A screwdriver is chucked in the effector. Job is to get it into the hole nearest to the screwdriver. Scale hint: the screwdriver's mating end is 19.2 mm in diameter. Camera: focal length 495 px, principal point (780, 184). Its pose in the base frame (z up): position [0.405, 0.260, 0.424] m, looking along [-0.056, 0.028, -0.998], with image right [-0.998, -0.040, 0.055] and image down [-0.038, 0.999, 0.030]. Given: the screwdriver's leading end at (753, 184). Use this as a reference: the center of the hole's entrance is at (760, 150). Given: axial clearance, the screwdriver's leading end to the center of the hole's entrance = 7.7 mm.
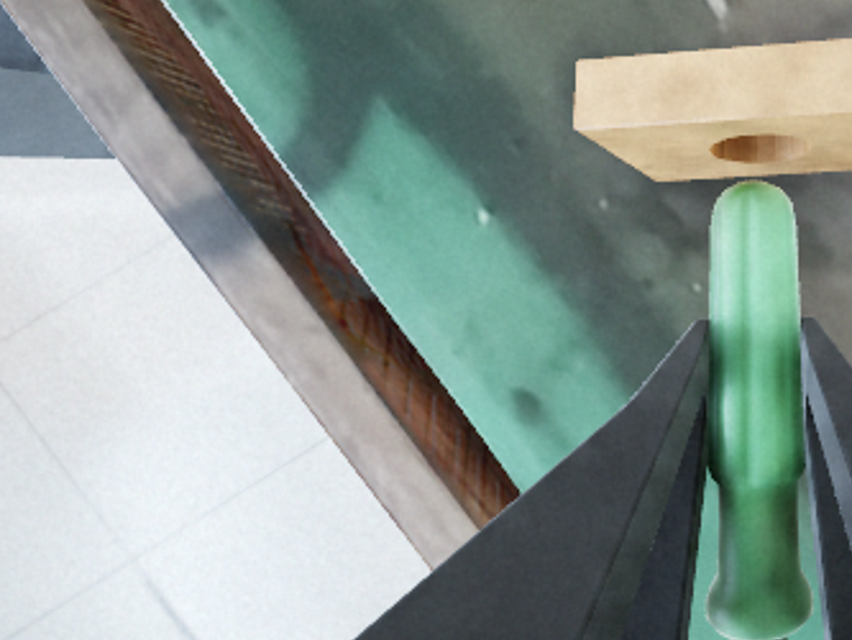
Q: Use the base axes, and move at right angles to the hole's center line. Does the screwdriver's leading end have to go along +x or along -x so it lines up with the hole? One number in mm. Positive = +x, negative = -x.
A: -2
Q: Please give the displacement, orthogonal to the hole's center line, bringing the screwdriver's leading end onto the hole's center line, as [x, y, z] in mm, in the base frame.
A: [-2.0, -0.8, 2.6]
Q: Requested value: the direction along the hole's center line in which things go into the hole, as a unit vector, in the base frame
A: [0.06, -0.97, -0.24]
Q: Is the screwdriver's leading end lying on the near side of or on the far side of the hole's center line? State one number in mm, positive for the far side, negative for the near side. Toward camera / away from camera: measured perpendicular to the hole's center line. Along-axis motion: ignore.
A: 3
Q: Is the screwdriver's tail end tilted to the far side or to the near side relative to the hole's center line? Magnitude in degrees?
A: Near side, 7 degrees
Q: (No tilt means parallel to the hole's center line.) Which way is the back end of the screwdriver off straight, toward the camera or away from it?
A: Toward the camera, by 7°.
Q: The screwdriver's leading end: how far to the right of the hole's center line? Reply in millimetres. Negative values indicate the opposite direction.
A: -2
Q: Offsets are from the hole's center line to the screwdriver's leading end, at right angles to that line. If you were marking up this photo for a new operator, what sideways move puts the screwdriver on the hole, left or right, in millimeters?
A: Right, 2 mm
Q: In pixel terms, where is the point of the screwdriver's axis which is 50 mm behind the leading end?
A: (756, 417)
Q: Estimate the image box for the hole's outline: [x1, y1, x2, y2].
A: [709, 134, 811, 163]
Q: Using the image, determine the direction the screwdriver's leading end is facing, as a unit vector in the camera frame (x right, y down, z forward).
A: [-0.03, -0.94, 0.34]
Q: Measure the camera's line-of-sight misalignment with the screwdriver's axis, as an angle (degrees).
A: 70 degrees
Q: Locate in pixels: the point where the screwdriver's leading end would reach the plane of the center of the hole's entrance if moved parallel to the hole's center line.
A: (752, 153)
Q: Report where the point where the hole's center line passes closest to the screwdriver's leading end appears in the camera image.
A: (761, 182)
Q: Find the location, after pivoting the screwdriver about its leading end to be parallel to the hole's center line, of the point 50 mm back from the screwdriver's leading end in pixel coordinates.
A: (759, 412)
